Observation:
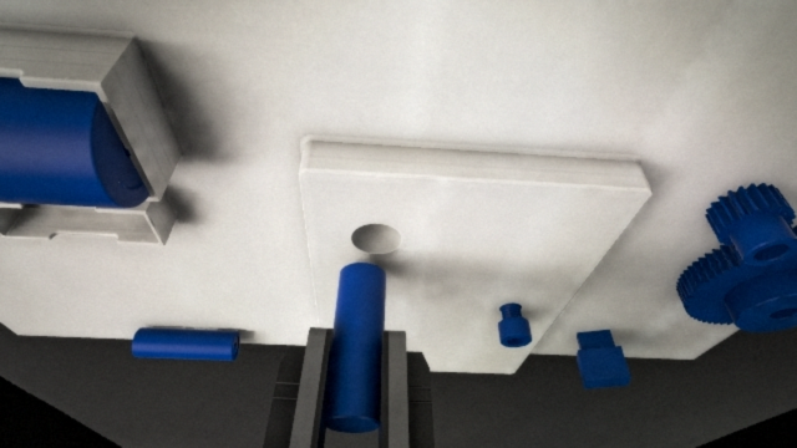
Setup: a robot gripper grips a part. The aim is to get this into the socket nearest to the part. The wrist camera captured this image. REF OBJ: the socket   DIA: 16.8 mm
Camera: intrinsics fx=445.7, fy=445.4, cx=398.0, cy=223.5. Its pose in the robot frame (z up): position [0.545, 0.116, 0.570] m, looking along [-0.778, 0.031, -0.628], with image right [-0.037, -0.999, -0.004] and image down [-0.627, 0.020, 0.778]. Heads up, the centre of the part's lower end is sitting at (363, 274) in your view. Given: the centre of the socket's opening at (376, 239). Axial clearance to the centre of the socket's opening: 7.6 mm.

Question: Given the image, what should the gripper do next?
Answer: Shift the part 4 mm right and 10 mm towards the camera. Then slide it straight in.
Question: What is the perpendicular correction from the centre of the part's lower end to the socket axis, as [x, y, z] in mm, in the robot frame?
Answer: [9.7, -5.1, 0.0]
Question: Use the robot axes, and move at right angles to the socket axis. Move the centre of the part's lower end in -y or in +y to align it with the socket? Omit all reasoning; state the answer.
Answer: -y
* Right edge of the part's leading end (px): (386, 275)
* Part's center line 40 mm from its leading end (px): (353, 391)
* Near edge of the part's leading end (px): (363, 261)
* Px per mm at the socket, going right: 3.0
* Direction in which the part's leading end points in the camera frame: [0.02, -0.78, 0.63]
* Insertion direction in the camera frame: [0.00, -0.78, 0.63]
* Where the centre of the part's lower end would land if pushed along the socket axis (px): (364, 256)
